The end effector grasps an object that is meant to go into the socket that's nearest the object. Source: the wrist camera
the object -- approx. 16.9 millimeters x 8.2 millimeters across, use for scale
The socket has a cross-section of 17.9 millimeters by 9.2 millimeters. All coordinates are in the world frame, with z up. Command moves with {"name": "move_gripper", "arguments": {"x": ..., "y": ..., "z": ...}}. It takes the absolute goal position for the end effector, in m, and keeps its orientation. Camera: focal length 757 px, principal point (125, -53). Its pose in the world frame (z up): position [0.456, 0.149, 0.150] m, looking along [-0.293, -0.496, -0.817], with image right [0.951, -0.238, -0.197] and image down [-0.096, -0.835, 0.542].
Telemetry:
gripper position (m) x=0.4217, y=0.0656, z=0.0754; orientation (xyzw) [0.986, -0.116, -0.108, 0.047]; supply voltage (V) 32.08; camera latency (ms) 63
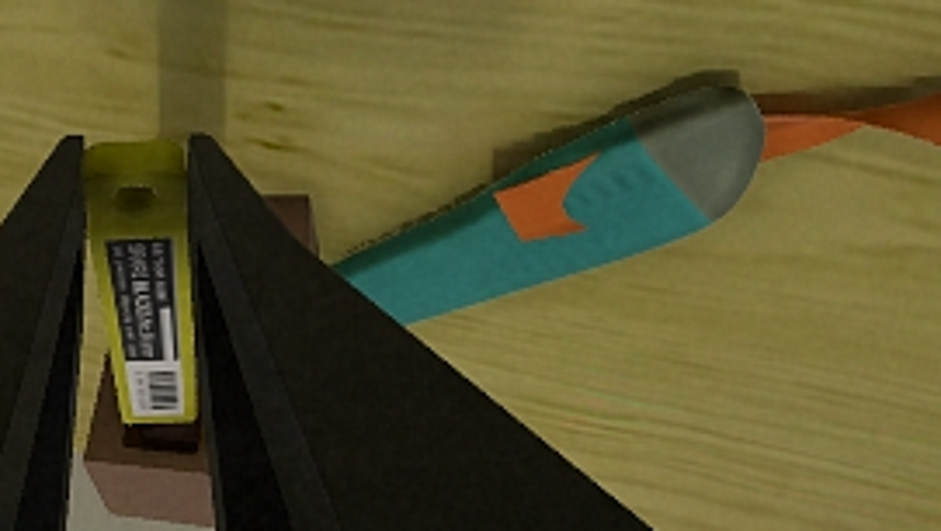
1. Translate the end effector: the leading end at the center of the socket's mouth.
{"name": "move_gripper", "arguments": {"x": 0.4225, "y": 0.0629, "z": 0.0794}}
